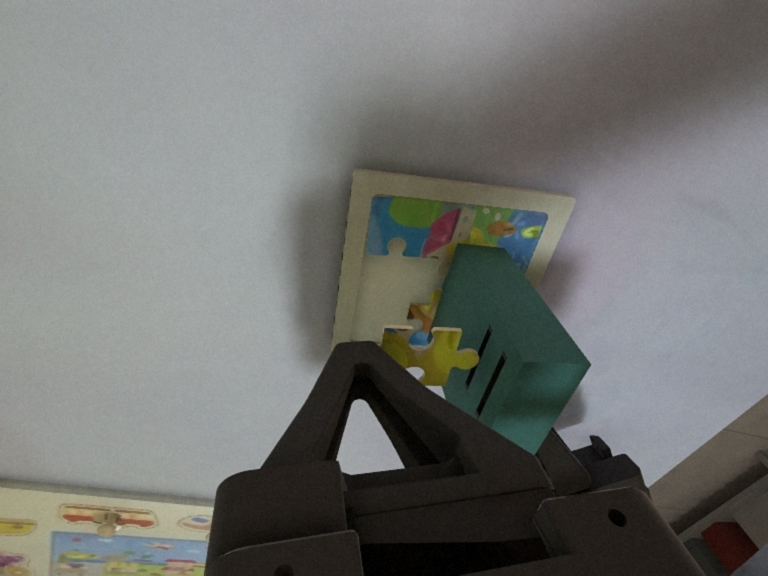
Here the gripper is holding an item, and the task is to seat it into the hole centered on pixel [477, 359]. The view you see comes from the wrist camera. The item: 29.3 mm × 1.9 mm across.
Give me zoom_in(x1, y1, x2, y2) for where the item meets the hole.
zoom_in(340, 270, 510, 440)
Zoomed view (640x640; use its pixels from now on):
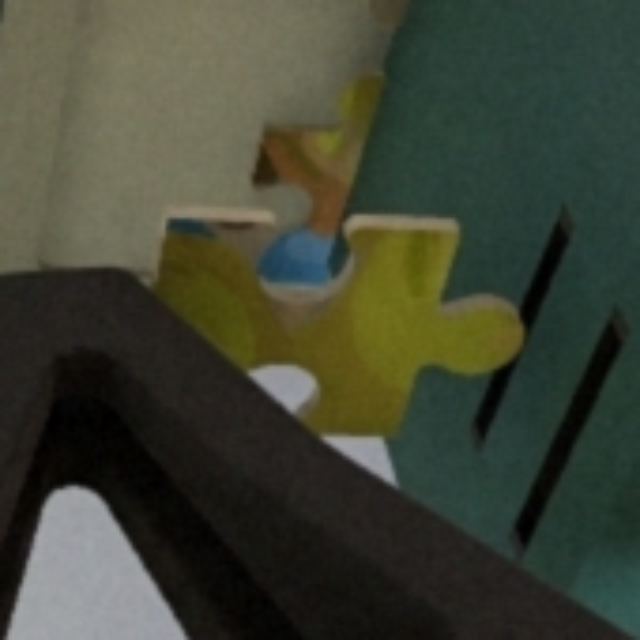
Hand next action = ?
Swing the item's rear end 3° towards the camera, pivoting on its leading end. Shift the item 8 mm away from the camera. Then push it straight in.
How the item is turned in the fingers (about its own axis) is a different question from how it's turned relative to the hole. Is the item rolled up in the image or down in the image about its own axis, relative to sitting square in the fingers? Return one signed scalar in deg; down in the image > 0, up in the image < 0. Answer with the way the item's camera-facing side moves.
1
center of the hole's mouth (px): (518, 335)
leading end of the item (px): (520, 336)
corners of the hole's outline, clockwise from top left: (558, 218), (568, 239), (482, 442), (474, 420)
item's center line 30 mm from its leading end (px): (239, 326)
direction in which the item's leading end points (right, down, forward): [0.99, 0.06, 0.15]
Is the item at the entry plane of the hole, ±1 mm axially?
no
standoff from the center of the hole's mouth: 4 mm
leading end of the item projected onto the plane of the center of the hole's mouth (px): (553, 338)
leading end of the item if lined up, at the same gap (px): (486, 333)
